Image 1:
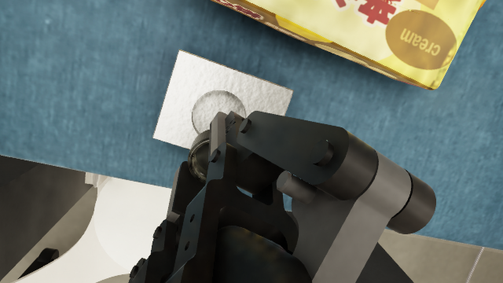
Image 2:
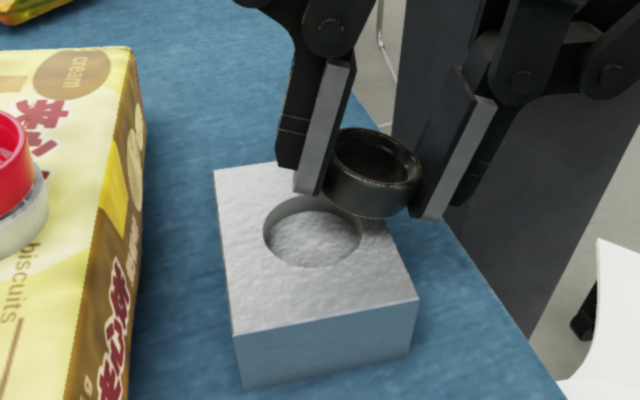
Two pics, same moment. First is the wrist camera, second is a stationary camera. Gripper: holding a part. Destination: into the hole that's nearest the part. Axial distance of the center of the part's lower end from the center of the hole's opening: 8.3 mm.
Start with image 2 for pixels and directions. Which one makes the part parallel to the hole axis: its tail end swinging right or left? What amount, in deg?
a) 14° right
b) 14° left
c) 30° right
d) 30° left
b

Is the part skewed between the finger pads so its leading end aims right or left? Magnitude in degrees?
0°

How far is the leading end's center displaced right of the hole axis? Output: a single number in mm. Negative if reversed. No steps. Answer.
13.4

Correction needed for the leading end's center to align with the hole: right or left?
left

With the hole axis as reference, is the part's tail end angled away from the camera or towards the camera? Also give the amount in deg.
away, 6°

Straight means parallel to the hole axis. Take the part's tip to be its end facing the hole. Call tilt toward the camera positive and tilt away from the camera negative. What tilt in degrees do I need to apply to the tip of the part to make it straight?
-6°

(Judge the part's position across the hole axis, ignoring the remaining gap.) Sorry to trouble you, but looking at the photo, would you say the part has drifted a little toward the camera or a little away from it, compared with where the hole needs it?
away

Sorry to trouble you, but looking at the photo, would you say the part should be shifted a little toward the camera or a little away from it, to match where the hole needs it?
toward

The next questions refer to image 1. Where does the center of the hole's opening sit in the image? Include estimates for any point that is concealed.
[219, 117]

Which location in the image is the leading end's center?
[217, 150]

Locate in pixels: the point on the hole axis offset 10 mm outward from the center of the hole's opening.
[219, 120]

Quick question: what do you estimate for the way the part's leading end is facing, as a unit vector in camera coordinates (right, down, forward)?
[-0.04, -0.48, 0.88]

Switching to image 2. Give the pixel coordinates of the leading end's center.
[361, 189]

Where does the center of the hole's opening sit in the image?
[312, 228]

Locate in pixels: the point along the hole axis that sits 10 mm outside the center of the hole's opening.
[312, 203]

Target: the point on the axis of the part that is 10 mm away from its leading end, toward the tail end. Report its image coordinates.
[372, 160]

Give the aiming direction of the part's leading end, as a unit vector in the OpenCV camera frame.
[-0.25, 0.76, 0.60]

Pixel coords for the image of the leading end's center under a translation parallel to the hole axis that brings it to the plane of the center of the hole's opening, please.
[359, 210]

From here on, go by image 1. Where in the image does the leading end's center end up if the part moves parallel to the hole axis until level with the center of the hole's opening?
[217, 146]
